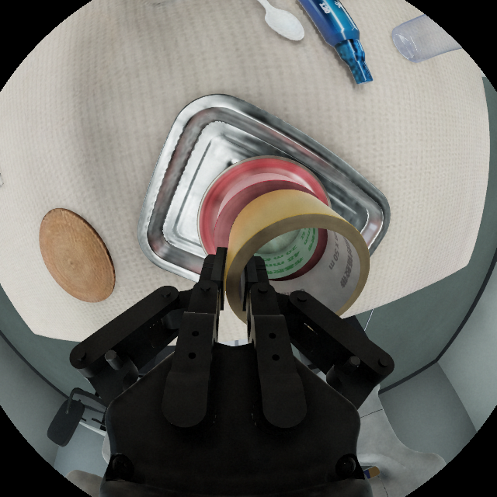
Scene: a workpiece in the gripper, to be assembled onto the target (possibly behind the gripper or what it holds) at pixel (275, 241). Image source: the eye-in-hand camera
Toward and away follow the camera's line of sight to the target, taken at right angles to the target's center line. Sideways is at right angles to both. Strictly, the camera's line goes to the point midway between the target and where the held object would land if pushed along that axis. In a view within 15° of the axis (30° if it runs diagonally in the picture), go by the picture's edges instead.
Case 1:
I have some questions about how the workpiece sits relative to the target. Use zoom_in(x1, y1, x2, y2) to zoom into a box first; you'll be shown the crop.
zoom_in(170, 100, 440, 370)
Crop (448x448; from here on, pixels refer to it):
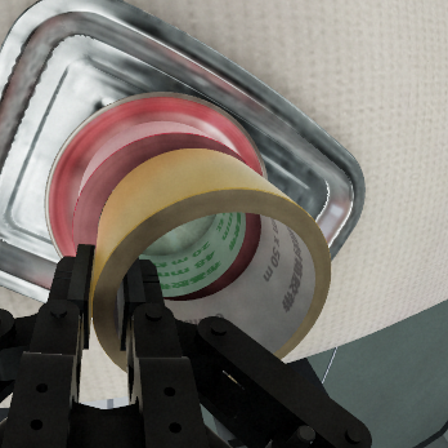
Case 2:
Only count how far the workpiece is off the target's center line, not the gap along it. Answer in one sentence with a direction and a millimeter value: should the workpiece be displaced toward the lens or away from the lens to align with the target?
It should be displaced 4.5 mm toward the lens.
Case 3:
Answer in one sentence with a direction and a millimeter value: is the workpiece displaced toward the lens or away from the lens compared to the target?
It is displaced 4.5 mm away from the lens.
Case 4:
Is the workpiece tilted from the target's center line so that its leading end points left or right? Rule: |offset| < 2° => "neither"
neither
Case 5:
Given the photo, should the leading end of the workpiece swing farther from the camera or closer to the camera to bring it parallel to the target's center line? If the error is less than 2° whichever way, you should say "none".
none
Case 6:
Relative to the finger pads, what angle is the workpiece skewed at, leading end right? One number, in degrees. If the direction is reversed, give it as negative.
0
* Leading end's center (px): (190, 239)
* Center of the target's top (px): (174, 234)
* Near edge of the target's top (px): (129, 143)
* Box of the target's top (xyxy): [72, 131, 267, 314]
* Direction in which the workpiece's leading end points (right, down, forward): [-0.04, -0.47, 0.88]
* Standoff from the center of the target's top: 3.2 mm
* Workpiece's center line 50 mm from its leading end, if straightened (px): (219, 298)
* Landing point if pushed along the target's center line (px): (188, 236)
